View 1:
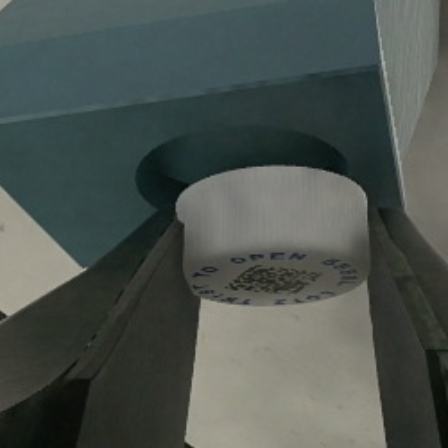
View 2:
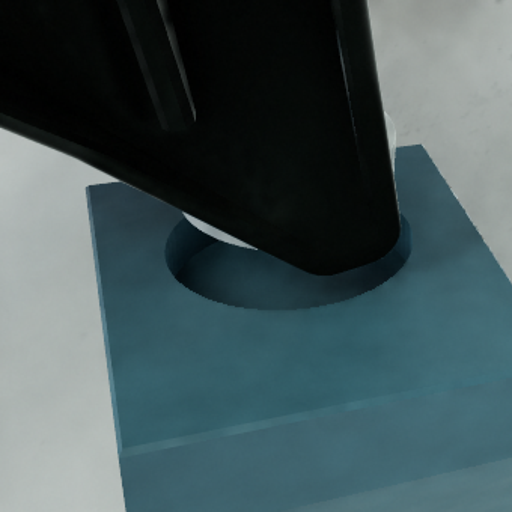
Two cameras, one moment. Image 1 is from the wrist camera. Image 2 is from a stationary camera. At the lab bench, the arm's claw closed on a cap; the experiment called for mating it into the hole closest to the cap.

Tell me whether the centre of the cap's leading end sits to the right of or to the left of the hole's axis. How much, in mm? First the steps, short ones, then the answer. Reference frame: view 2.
Leading end at [287, 197], hole at [291, 240]
Gap along the axis ≈ 4.7 mm
Pushed straight in, it lands at [288, 225]
Its miss has a component of 2.1 px to the left
Scale that way ≈ 7.06 px/mm
Offset = 2.1 / 7.06 = 0.3 mm
Answer: Left, 0.3 mm
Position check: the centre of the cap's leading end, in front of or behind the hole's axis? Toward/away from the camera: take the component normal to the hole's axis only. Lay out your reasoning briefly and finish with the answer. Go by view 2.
View 2: leading end at [287, 197], hole at [291, 240]
View 1: leading end at [271, 205], hole at [243, 181]
Let g be the gap along the axis, d the offset away from view 2's camera, and s the offset to the right in view 2
s ≈ -0.3 mm
In view 2 it looks 6.3 mm out along the axis: 0.85 g + 0.52 d = 6.3
In view 1 it looks 4.4 mm across the axis (right is positive): 1.0 d + 0.05 s = 4.4
Solving: g = 4.7 mm, d = 4.4 mm
Answer: Behind
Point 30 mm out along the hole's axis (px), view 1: [247, 363]
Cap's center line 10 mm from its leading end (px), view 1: [273, 265]
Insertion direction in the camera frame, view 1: [-0.03, -0.86, 0.51]
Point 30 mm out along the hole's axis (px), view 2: [282, 47]
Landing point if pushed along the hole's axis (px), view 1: [270, 179]
